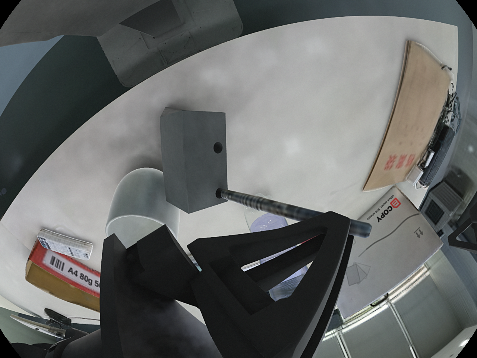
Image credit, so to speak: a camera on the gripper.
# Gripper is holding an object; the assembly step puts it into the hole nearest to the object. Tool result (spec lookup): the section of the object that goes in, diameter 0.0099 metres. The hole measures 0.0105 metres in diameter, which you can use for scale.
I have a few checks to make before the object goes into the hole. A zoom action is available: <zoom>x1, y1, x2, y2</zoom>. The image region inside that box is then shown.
<zoom>200, 150, 300, 250</zoom>
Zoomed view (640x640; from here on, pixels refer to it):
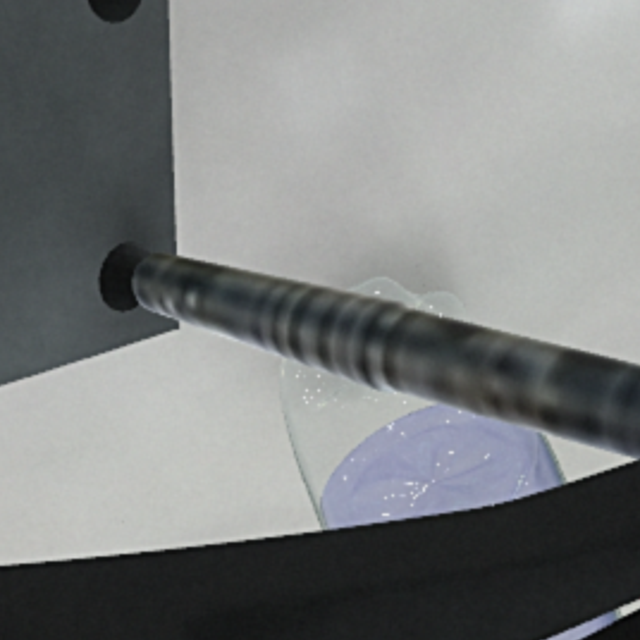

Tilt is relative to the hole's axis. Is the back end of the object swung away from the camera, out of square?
No

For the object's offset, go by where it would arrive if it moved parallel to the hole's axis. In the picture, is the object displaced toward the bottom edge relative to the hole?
No

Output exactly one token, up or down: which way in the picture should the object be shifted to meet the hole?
down

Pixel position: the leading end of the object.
x=151, y=279

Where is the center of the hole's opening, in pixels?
x=127, y=276

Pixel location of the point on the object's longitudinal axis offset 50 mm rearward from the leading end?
x=409, y=350

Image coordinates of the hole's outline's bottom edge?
x=116, y=311

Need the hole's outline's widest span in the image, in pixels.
72 px

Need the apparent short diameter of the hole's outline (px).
53 px

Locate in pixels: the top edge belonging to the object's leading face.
x=159, y=251

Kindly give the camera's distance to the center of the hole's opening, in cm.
18.4 cm

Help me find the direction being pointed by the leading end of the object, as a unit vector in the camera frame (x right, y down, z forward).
[-0.65, -0.11, 0.75]

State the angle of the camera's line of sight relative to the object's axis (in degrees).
38°

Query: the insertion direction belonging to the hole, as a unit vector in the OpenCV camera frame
[-0.70, -0.14, 0.70]

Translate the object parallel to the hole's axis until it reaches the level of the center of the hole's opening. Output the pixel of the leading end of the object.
x=128, y=272

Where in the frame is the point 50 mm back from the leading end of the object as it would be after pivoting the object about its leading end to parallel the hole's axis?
x=428, y=361
